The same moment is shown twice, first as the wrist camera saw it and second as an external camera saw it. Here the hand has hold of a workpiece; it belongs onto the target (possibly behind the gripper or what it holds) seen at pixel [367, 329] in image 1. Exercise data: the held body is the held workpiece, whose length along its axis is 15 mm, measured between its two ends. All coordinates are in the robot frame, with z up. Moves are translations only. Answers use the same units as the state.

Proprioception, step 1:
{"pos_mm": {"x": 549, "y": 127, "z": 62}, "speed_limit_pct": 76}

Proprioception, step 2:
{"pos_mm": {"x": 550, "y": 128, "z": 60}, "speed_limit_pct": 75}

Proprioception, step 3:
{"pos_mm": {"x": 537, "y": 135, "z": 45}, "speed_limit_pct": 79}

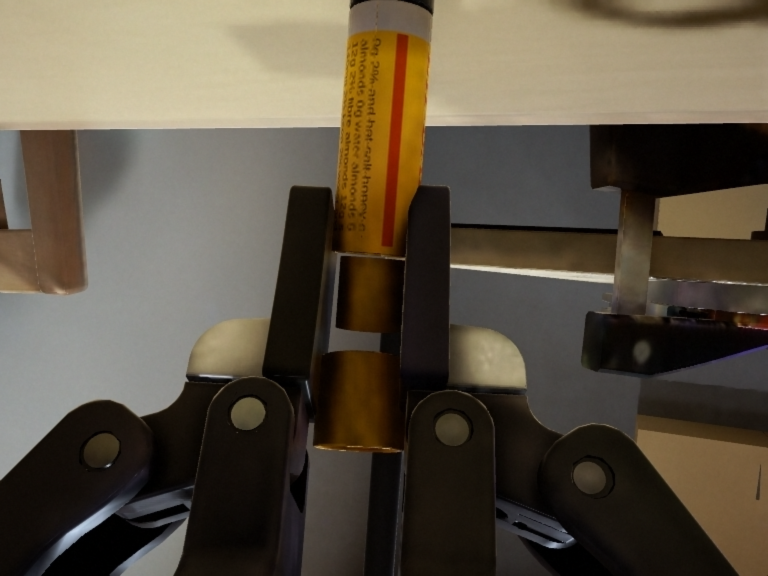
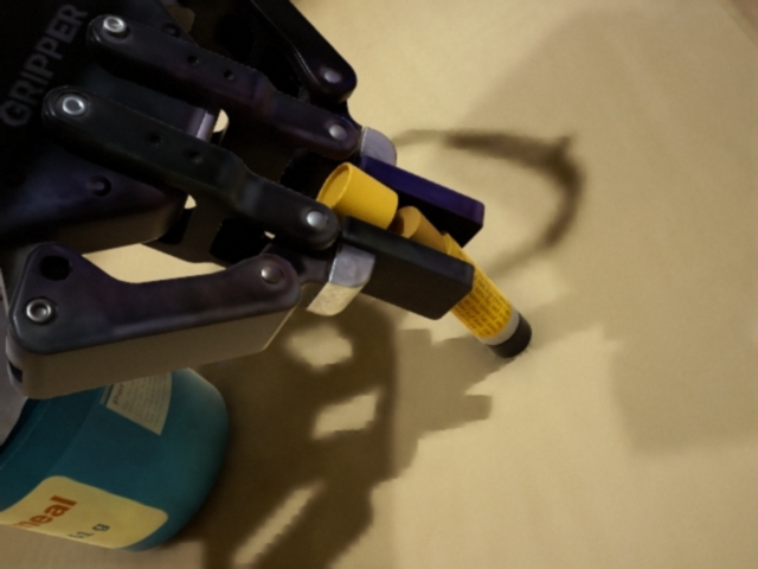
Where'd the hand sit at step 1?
{"x": 549, "y": 127, "z": 62}
